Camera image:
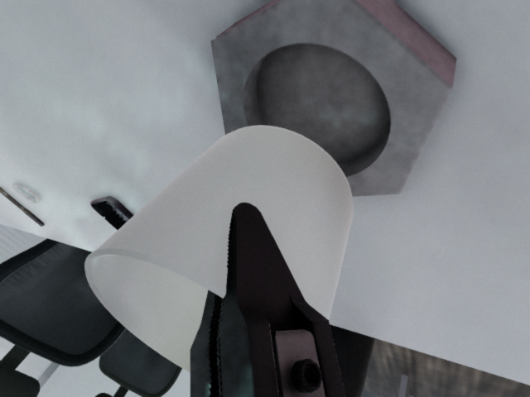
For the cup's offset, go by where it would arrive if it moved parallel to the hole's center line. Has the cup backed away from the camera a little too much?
Yes
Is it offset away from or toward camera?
Away
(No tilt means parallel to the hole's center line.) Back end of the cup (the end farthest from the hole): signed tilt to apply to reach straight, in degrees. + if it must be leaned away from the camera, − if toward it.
9°
